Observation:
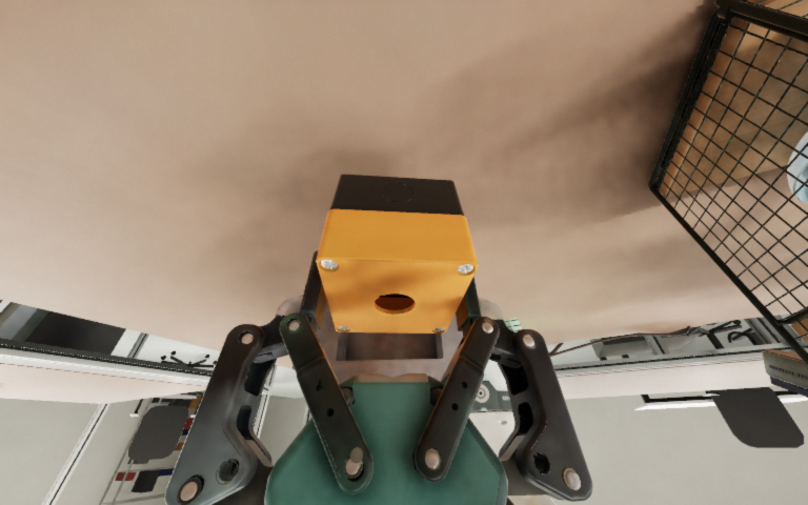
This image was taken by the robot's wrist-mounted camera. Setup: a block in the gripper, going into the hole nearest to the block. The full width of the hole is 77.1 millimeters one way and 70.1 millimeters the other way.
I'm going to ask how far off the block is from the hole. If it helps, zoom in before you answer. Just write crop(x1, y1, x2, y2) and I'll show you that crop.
crop(260, 160, 520, 420)
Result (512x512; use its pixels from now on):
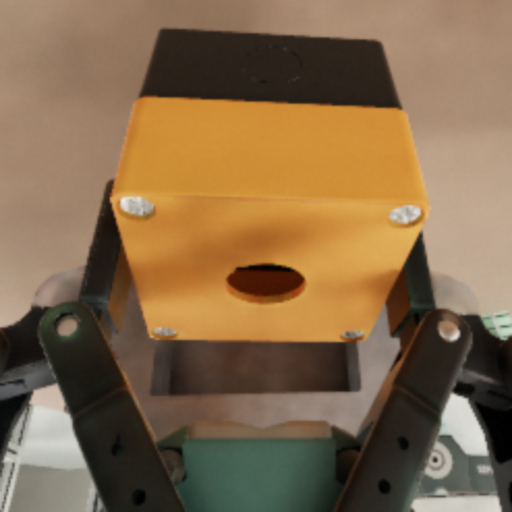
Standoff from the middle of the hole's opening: 0.024 m
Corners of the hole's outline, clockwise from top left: (170, 227), (345, 224), (362, 391), (148, 396)
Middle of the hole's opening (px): (257, 301)
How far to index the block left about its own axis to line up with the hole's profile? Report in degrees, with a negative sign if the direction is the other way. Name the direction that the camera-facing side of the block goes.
0
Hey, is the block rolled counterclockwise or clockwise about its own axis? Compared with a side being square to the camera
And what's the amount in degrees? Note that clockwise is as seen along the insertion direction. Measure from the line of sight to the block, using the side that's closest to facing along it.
Counterclockwise, 4 deg
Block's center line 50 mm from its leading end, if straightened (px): (255, 180)
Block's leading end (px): (260, 259)
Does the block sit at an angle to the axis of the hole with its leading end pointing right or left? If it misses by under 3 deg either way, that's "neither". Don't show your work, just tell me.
Left
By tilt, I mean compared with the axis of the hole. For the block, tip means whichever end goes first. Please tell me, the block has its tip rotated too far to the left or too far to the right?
Too far to the left.
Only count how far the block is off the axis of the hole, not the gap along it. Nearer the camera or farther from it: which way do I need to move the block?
Nearer the camera.
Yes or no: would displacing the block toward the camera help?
Yes
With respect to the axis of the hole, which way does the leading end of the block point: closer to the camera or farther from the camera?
Closer
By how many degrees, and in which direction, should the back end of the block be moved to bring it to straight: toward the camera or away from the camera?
5°, toward the camera
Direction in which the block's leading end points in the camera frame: [-0.08, 0.65, 0.76]
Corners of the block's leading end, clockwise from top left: (175, 189), (344, 195), (363, 343), (152, 341)
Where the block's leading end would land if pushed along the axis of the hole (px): (262, 285)
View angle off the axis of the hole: 22 deg
